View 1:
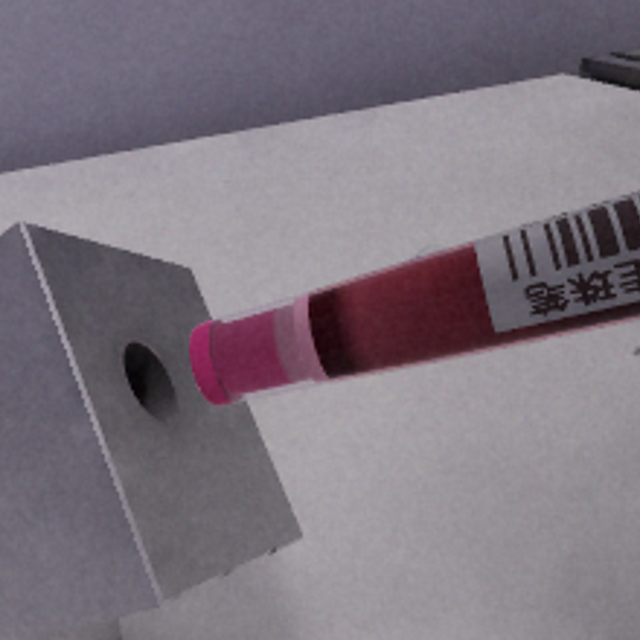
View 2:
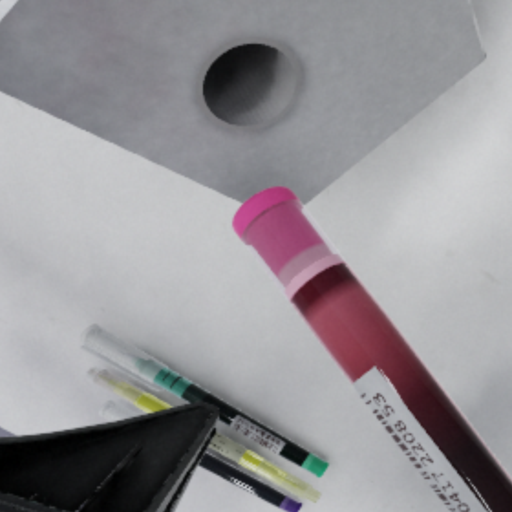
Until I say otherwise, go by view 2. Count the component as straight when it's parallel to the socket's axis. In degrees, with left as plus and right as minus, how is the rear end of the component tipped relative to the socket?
-7°
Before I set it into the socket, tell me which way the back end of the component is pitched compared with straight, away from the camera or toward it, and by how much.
Away from the camera by 9°
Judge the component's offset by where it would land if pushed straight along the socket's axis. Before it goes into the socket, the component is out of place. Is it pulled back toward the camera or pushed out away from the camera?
Pushed out
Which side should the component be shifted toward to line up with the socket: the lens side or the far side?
the lens side
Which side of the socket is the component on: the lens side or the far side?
the far side
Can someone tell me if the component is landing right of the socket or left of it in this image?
It's landing left of it.
